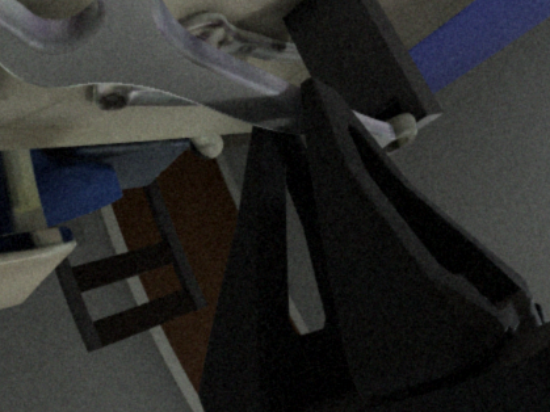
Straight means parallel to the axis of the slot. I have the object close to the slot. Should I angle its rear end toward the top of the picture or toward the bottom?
Bottom
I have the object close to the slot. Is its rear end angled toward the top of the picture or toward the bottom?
Top
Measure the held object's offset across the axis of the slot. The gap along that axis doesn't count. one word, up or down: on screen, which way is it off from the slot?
down
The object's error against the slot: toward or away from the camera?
Toward
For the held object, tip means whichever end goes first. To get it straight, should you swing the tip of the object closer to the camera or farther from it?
closer
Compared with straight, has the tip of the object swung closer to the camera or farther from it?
farther
